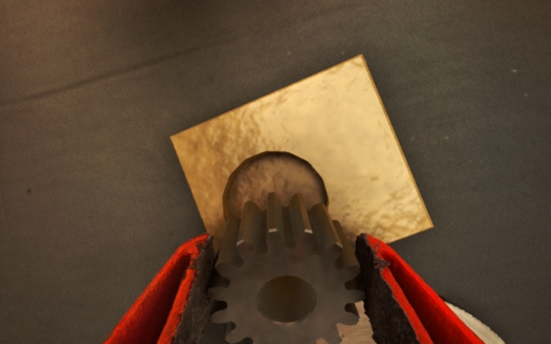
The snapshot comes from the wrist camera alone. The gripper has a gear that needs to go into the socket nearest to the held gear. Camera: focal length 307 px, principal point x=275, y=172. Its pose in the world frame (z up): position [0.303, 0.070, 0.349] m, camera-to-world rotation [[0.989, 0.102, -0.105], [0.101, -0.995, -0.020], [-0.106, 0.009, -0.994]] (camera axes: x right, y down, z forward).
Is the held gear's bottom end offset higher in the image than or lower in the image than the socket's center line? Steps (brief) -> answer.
Leading end at x=282, y=248, socket at x=274, y=204
Gap along the axis ≈ 20.4 mm
Pushed straight in, it lands at x=286, y=235
Its miss has a component of 31.4 px toward the bottom of the picture
Scale that way ≈ 2.44 px/mm
Offset = 31.4 / 2.44 = 12.9 mm
Answer: lower
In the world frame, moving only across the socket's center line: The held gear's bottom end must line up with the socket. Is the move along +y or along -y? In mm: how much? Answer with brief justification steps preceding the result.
Move right ≈ -5.0 mm, along [0.99, 0.10, 0.00]
Move toward the bottom of the picture ≈ -12.9 mm, along [0.10, -0.99, 0.00]
y: -5.0 × 0.1 + -12.9 × -0.99 = 12.3 mm
Answer: 12.3 mm +y
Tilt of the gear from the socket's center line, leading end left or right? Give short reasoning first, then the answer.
Leading end at x=282, y=248
20 mm back along its center line: x=285, y=287
If it were straight, that would be at x=276, y=267
The difference has a component of 8.6 px right
At about 3.59 px/mm, that's 8.6 / 3.59 = 2.4 mm
Its tail end leans asin(2.4 / 20) = 7° that way, so its leading end points left
Answer: left
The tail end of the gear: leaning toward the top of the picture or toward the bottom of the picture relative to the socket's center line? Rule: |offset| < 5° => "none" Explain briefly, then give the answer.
Leading end at x=282, y=248
20 mm back along its center line: x=285, y=287
If it were straight, that would be at x=276, y=267
The difference has a component of 21.1 px toward the bottom of the picture
At about 3.58 px/mm, that's 21.1 / 3.58 = 5.9 mm
Its tail end leans asin(5.9 / 20) = 17° that way, so its leading end points toward the top of the picture
Answer: down
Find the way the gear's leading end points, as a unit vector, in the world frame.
[-0.15, 0.28, -0.95]
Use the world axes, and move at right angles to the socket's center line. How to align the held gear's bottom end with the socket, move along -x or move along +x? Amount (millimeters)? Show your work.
Move right ≈ -5.0 mm, along [0.99, 0.10, 0.00]
Move toward the bottom of the picture ≈ -12.9 mm, along [0.10, -0.99, 0.00]
x: -5.0 × 0.99 + -12.9 × 0.1 = -6.2 mm
Answer: 6.2 mm -x
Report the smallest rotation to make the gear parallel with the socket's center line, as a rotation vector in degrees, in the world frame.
[-16, -9, 0]
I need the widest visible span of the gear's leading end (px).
124
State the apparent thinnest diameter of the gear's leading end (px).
108
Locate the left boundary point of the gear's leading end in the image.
x=220, y=251
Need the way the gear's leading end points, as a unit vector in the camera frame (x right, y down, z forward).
[-0.02, -0.30, 0.95]
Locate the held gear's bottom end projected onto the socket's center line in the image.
x=268, y=210
